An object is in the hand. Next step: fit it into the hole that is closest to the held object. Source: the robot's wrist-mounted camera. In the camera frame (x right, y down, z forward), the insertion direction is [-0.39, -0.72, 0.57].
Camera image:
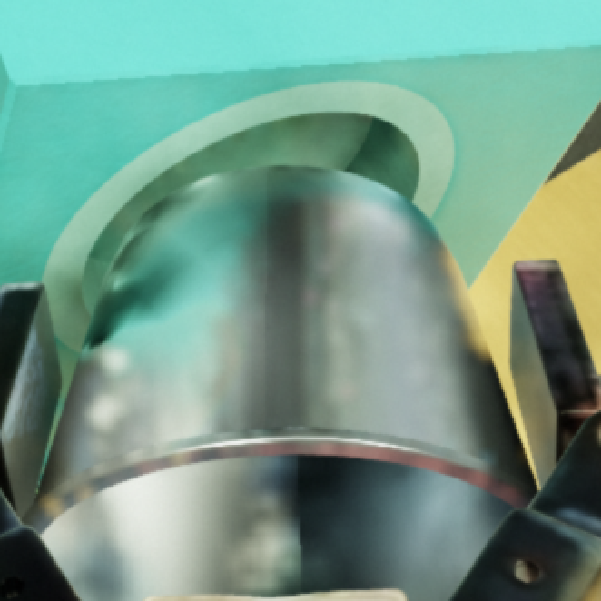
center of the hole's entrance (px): (256, 237)
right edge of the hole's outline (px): (418, 156)
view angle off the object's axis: 53.6°
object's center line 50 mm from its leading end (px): (287, 539)
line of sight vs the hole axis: 59.8°
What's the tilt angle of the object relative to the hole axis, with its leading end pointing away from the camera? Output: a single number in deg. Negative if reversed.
10.5
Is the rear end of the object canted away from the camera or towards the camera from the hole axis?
towards
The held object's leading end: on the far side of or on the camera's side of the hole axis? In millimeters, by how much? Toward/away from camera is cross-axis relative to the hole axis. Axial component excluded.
camera's side, 7.1 mm
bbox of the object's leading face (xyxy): [120, 159, 444, 353]
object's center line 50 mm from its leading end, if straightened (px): (410, 525)
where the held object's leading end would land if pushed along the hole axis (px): (256, 214)
